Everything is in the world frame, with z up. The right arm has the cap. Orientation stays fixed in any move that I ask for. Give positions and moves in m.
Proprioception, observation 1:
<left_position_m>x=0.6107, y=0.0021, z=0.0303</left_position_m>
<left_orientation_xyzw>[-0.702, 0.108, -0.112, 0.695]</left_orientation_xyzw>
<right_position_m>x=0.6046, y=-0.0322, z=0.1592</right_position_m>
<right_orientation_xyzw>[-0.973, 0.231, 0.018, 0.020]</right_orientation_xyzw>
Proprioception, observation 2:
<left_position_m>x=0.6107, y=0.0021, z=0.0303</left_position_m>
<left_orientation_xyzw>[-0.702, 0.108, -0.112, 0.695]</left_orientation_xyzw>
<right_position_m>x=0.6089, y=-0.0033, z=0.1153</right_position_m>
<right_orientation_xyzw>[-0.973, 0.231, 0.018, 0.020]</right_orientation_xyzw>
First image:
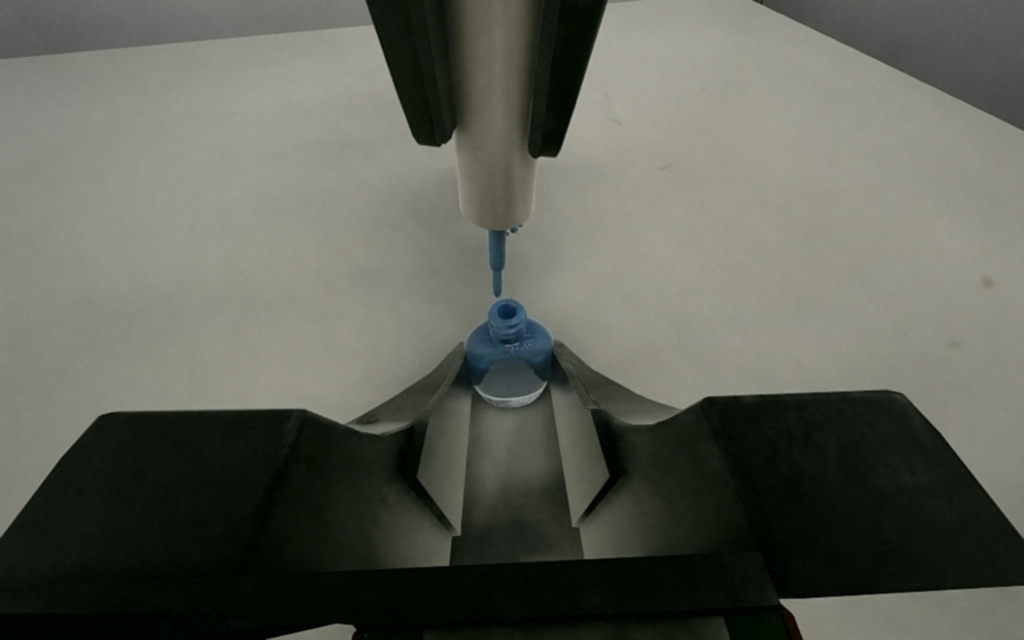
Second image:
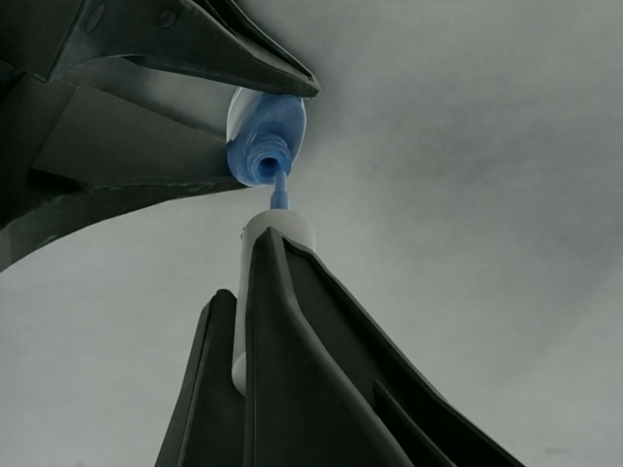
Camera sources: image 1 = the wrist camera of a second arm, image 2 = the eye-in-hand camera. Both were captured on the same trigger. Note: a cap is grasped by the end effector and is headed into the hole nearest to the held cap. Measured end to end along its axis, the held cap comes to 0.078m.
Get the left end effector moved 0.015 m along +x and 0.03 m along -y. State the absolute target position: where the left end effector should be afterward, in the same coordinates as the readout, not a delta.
x=0.6257, y=-0.0279, z=0.0303
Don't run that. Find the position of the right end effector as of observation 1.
x=0.6046, y=-0.0322, z=0.1592
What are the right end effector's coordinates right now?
x=0.6089, y=-0.0033, z=0.1153
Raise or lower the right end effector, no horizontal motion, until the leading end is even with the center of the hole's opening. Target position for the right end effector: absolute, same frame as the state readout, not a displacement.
x=0.6089, y=-0.0033, z=0.1094
